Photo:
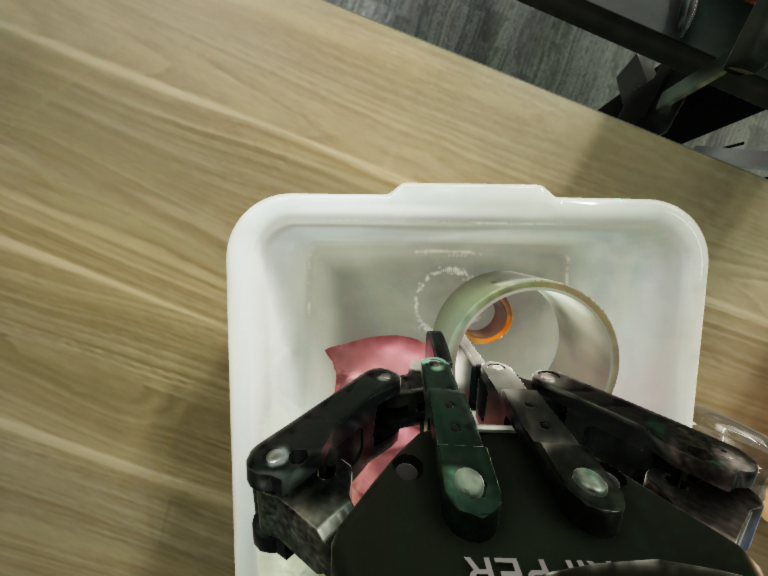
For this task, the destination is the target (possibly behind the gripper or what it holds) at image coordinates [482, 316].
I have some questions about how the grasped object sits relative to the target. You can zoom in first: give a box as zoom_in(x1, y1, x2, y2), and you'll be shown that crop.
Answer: zoom_in(410, 230, 620, 440)
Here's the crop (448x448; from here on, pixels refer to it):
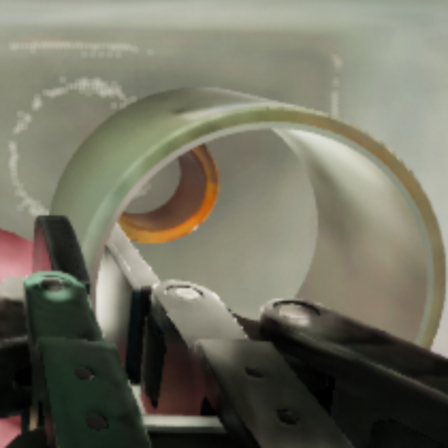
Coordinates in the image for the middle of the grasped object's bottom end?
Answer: (190, 233)
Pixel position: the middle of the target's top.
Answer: (155, 183)
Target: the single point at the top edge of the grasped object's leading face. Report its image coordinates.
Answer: (198, 86)
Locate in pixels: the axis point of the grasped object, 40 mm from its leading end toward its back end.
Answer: (250, 286)
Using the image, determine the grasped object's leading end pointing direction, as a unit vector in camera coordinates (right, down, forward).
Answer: [0.01, -0.15, 0.99]
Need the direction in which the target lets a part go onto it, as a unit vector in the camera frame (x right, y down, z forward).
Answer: [0.01, -0.09, 1.00]
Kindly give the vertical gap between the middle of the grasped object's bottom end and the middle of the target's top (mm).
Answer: 49 mm
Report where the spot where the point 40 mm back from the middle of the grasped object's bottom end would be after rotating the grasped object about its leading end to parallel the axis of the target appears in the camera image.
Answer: (251, 277)
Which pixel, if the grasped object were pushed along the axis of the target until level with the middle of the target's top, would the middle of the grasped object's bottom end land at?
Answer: (142, 199)
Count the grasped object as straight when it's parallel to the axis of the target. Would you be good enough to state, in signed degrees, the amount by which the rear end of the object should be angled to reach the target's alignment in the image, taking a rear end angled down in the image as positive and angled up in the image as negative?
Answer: -3°
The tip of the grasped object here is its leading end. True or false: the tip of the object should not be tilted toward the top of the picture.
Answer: True
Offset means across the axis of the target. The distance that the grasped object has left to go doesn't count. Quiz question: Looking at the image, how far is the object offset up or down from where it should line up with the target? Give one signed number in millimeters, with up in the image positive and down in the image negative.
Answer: -6 mm
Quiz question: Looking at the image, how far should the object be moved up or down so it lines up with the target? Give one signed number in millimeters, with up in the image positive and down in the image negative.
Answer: +6 mm
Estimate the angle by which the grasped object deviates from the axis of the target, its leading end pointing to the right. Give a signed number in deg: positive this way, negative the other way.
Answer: 0
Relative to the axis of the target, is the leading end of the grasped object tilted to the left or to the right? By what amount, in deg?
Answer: 0°
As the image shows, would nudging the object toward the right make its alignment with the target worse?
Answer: No
